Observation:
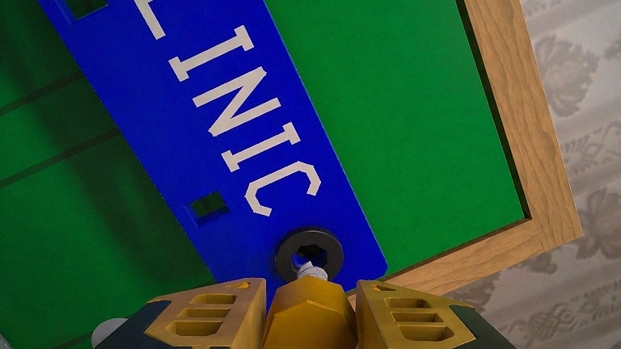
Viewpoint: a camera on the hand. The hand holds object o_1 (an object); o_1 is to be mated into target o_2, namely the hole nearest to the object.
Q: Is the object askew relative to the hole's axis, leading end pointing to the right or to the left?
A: right

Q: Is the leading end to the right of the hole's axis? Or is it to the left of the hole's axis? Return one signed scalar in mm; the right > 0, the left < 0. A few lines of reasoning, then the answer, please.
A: Leading end at [312, 274], hole at [309, 260]
Gap along the axis ≈ 9.7 mm
Pushed straight in, it lands at [309, 258]
Its miss has a component of 0.3 px to the left
Scale that way ≈ 2.86 px/mm
Offset = 0.3 / 2.86 = 0.1 mm
So: -0.1

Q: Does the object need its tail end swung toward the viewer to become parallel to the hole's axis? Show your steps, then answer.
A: Leading end at [312, 274]
30 mm back along its center line: [310, 317]
If it were straight, that would be at [323, 332]
The difference has a component of 15.5 px toward the viewer
At about 2.74 px/mm, that's 15.5 / 2.74 = 5.7 mm
Its tail end leans asin(5.7 / 30) = 11° that way, so its leading end points away from the viewer
So: no

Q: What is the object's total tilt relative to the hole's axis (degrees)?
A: 12
